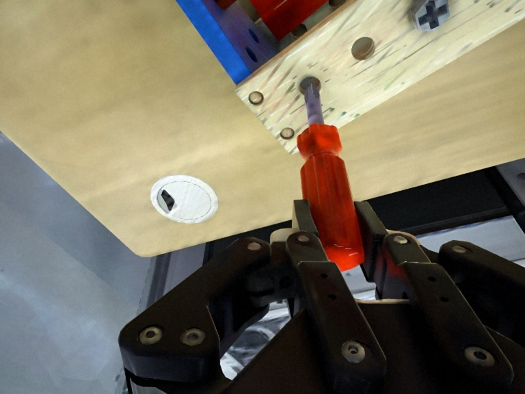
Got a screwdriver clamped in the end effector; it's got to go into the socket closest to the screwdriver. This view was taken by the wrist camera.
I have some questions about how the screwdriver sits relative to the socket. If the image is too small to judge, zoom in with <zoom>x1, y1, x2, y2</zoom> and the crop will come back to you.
<zoom>270, 30, 370, 130</zoom>
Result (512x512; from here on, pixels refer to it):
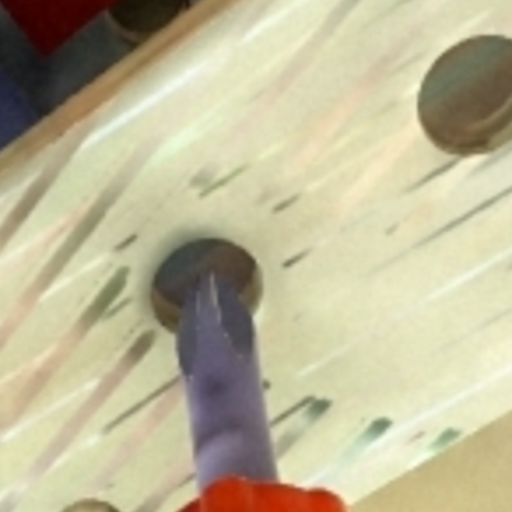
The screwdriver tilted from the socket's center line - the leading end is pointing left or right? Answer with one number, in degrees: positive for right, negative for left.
1
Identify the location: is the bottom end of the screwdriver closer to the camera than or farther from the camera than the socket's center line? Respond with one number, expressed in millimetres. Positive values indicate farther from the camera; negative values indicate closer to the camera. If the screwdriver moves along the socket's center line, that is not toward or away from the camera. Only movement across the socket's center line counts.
-3
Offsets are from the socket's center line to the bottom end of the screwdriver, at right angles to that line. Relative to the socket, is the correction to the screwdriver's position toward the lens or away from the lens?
Away from the lens
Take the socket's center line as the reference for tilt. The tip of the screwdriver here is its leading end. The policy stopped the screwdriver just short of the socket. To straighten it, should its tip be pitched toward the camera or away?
Its tip should be pitched away from the camera.
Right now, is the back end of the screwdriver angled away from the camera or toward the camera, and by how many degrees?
Away from the camera, 6 degrees
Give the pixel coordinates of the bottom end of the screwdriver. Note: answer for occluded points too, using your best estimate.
(208, 285)
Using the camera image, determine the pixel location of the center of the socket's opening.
(207, 291)
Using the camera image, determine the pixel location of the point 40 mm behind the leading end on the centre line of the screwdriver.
(236, 477)
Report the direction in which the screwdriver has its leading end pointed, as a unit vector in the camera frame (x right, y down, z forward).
[0.01, -0.76, 0.65]
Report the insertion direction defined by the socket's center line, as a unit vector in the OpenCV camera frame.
[0.02, -0.69, 0.72]
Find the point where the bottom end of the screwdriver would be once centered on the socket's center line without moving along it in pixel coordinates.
(210, 309)
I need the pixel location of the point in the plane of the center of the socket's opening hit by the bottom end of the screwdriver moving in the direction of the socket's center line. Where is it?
(205, 267)
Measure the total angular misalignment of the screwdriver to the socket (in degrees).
6 degrees
